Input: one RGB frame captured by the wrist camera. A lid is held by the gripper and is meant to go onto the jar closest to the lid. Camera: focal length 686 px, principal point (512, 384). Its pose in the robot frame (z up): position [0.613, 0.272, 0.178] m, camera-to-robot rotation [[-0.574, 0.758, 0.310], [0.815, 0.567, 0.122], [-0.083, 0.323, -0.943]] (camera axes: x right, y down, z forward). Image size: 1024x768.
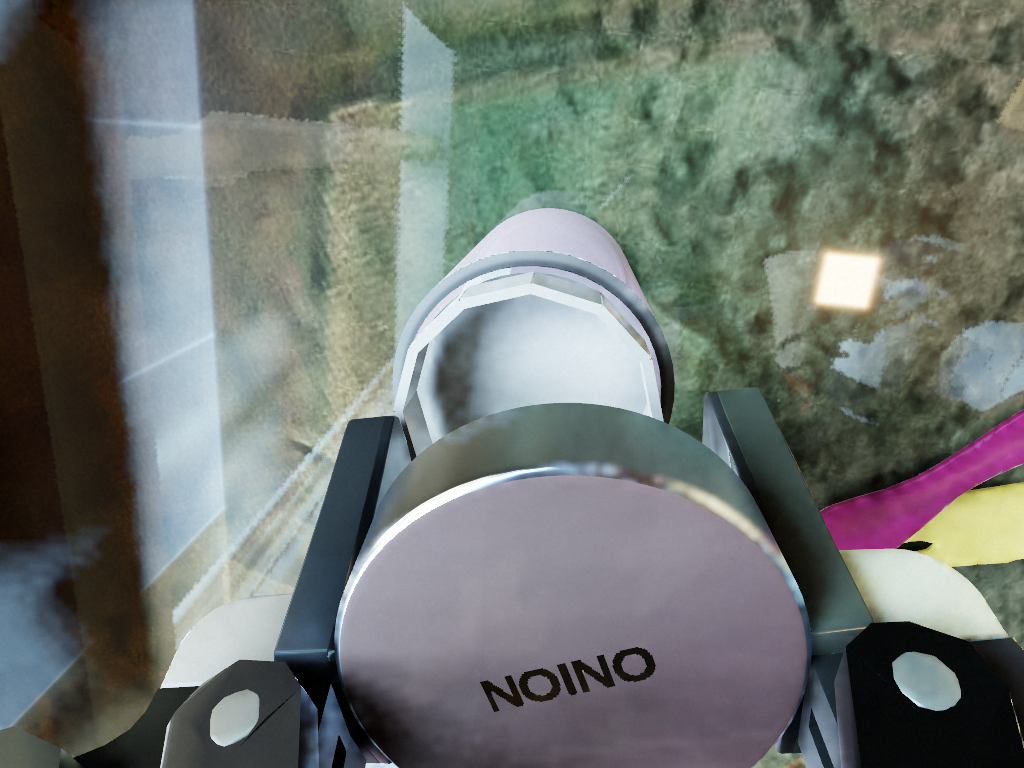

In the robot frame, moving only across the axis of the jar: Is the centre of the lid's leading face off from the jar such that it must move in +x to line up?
No
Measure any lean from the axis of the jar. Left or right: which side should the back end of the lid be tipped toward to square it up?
Left
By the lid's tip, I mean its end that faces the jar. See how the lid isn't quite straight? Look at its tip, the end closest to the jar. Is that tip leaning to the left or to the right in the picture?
Left
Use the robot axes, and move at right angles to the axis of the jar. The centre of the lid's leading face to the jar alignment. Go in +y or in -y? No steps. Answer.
-y
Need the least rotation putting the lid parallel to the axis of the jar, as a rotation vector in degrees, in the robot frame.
[4, -2, 0]
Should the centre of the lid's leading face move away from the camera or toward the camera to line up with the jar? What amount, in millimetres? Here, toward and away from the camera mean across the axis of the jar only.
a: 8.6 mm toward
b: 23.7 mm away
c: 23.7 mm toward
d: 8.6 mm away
a
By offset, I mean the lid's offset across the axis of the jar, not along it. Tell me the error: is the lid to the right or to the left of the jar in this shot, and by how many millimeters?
To the right, 6.3 millimeters
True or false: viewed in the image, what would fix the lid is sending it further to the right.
False
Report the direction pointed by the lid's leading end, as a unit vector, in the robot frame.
[-0.04, -0.07, -1.00]
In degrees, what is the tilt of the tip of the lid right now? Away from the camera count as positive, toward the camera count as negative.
-4°
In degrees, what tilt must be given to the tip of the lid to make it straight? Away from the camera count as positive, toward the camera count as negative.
+4°
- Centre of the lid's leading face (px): (565, 584)
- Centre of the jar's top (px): (527, 418)
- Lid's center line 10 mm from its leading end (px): (567, 654)
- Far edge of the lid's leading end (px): (549, 728)
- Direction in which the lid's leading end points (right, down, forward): [0.05, -0.40, 0.92]
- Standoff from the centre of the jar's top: 25.2 mm
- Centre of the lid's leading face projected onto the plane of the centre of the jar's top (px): (567, 478)
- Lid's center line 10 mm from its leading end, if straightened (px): (564, 647)
